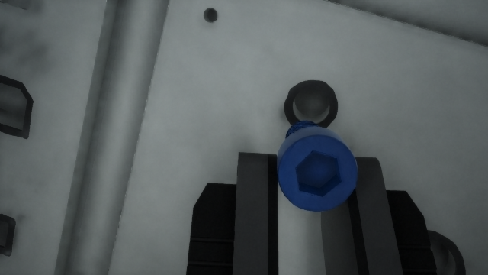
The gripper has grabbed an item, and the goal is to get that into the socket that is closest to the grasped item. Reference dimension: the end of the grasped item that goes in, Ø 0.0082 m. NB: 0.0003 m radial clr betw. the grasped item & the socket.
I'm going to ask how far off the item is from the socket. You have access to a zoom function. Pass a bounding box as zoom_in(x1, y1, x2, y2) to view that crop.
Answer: zoom_in(240, 70, 370, 200)
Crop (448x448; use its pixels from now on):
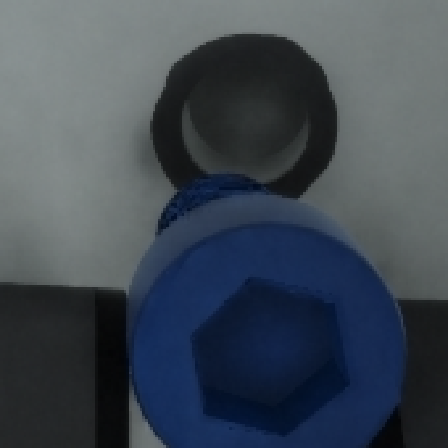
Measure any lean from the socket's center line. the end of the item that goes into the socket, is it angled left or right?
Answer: left
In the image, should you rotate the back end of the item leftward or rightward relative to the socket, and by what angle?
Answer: Leftward, 5°
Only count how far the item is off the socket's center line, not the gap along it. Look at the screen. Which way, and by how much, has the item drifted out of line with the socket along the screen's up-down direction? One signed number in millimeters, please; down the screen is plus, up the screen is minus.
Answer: +4.3 mm
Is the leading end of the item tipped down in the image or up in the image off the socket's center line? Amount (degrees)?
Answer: Down, 3°
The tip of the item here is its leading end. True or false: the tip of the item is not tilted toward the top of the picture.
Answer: True
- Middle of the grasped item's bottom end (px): (222, 237)
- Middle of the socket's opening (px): (245, 125)
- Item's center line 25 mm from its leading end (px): (254, 338)
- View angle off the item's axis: 12°
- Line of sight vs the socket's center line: 10°
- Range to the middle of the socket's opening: 12.5 cm
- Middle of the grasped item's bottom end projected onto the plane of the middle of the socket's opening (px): (229, 185)
